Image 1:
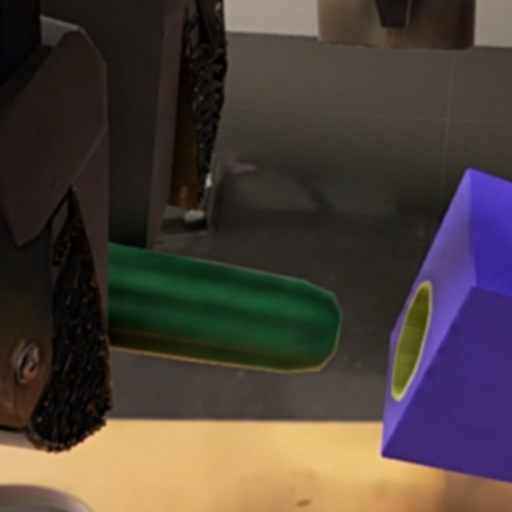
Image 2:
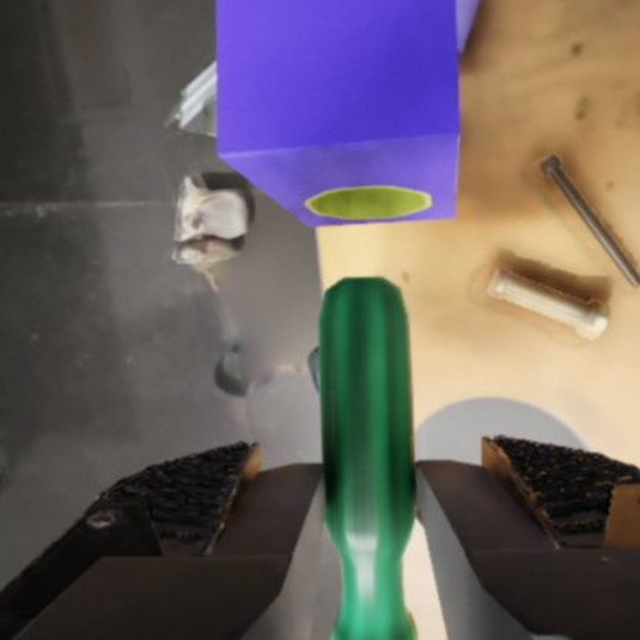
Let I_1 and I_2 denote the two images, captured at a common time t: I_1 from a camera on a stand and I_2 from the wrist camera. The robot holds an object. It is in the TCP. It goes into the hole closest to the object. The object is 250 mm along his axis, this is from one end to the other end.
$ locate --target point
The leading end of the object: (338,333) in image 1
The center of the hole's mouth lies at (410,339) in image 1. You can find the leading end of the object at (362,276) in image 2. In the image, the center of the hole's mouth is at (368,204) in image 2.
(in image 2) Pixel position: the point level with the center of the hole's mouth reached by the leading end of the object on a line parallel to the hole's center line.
(361,212)
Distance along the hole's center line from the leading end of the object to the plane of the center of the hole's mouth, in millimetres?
16 mm
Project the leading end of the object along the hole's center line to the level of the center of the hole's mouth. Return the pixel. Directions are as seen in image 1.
(402,349)
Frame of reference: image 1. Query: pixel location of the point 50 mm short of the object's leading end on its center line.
(118,296)
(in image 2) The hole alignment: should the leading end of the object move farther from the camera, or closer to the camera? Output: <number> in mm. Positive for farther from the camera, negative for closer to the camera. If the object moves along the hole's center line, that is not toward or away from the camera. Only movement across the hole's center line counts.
-7
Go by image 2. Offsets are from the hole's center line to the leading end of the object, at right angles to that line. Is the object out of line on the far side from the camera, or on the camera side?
On the far side from the camera, 7 mm.
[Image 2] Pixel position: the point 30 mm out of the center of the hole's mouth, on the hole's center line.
(371,331)
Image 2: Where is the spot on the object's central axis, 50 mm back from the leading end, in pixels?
(369,470)
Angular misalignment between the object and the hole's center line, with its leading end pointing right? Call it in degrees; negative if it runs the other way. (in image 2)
0
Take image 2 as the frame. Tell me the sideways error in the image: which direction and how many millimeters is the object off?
Left, 2 mm
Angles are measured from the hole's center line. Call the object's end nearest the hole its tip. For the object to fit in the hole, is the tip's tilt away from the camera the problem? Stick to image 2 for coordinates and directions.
No
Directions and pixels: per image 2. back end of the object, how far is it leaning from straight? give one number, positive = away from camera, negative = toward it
+8°
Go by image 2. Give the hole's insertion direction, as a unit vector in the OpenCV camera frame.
[-0.02, -1.00, 0.05]
